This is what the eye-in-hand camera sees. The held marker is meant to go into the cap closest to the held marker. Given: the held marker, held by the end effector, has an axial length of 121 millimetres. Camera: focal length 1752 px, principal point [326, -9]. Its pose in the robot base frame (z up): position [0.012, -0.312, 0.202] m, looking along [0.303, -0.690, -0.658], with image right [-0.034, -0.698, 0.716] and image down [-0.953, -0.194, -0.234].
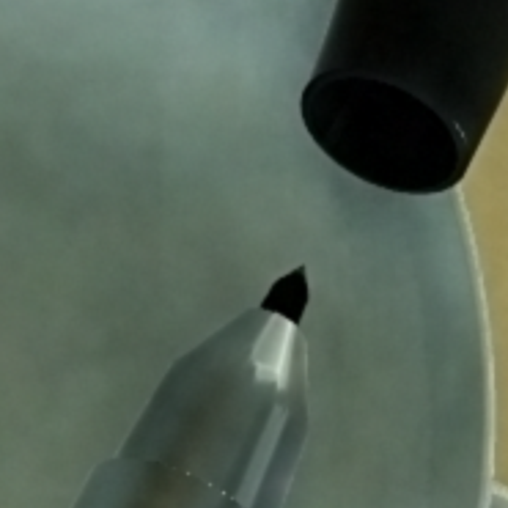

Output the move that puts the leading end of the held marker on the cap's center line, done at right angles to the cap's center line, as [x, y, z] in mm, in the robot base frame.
[-0.9, -1.3, -0.9]
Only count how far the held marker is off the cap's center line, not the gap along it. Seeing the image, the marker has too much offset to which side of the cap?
The left
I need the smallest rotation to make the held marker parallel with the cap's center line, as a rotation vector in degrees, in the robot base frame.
[0, -1, -1]
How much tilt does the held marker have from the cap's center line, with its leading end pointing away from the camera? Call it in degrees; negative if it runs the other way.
0
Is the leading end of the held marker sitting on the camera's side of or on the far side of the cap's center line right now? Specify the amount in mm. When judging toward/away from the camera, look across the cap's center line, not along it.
Camera's side, 1.6 mm
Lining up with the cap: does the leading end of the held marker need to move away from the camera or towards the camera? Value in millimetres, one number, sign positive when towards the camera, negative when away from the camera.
-1.6
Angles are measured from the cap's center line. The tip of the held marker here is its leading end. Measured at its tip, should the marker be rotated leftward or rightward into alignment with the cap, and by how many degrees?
Rightward, 2°
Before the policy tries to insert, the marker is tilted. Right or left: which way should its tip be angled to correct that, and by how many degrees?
Right, 2 degrees
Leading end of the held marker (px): [304, 263]
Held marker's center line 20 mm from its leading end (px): [204, 471]
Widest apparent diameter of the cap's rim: 158 px
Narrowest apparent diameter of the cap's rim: 93 px
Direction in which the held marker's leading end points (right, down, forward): [0.37, -0.67, 0.64]
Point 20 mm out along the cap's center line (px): [292, 309]
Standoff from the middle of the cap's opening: 16.6 mm
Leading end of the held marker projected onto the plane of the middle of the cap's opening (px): [380, 119]
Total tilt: 2°
